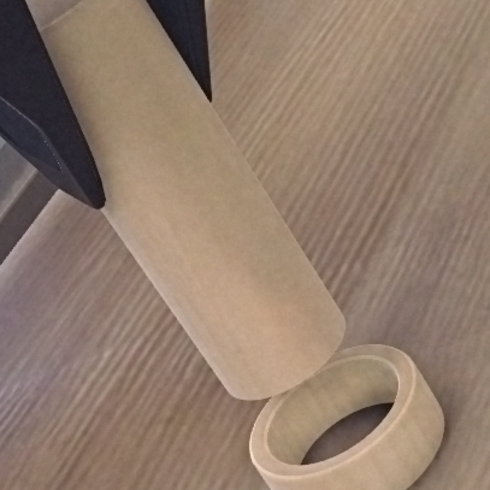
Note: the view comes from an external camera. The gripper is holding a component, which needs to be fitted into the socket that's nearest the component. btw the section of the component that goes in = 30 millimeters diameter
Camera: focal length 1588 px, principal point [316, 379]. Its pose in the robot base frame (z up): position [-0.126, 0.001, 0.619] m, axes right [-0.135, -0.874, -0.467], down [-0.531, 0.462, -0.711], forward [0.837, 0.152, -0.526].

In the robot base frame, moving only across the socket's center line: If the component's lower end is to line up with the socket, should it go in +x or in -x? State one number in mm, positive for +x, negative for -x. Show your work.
Move right ≈ 1.5 mm, along [0.18, -0.98, 0.00]
Move away from the camera ≈ -2.1 mm, along [0.98, 0.18, 0.00]
x: 1.5 × 0.18 + -2.1 × 0.98 = -1.8 mm
So: -1.8
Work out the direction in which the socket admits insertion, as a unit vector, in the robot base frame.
[0.00, 0.00, -1.00]
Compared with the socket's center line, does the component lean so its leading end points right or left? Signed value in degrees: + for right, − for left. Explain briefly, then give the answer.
Leading end at [284, 352]
50 mm back along its center line: [164, 171]
If it were straight, that would be at [165, 172]
The difference has a component of 0.1 px right
At about 4.98 px/mm, that's 0.1 / 4.98 = 0.0 mm
Its tail end leans asin(0.0 / 50) = 0° that way
So: 0
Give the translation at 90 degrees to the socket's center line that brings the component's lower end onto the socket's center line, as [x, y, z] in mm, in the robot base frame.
[-1.7, -1.8, 0.0]
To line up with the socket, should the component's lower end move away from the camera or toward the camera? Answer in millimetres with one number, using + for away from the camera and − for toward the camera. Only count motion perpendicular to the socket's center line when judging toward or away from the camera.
-2.1
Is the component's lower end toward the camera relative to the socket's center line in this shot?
No
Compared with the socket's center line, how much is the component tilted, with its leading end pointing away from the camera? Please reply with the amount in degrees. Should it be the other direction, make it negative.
-1
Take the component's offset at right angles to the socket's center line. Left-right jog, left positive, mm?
-1.5 mm
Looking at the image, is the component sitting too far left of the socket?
Yes
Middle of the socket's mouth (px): [330, 408]
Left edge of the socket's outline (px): [266, 450]
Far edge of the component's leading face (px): [266, 325]
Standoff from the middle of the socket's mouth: 17.2 mm
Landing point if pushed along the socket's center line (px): [321, 407]
